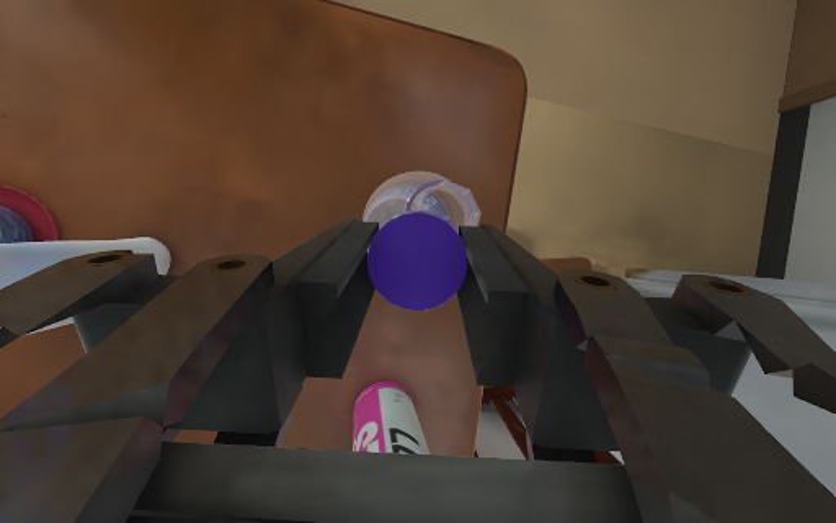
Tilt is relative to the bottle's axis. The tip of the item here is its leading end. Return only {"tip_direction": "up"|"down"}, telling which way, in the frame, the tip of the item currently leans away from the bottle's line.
{"tip_direction": "up"}
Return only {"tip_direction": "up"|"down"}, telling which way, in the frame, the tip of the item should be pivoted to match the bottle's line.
{"tip_direction": "down"}
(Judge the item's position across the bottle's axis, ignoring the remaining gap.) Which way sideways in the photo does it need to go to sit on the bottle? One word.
right
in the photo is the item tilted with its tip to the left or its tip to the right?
right
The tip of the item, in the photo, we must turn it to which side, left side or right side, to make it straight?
left
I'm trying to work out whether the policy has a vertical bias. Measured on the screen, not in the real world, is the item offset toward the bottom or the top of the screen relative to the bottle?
Bottom
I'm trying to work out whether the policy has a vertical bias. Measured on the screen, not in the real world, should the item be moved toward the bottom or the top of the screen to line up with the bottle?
Top
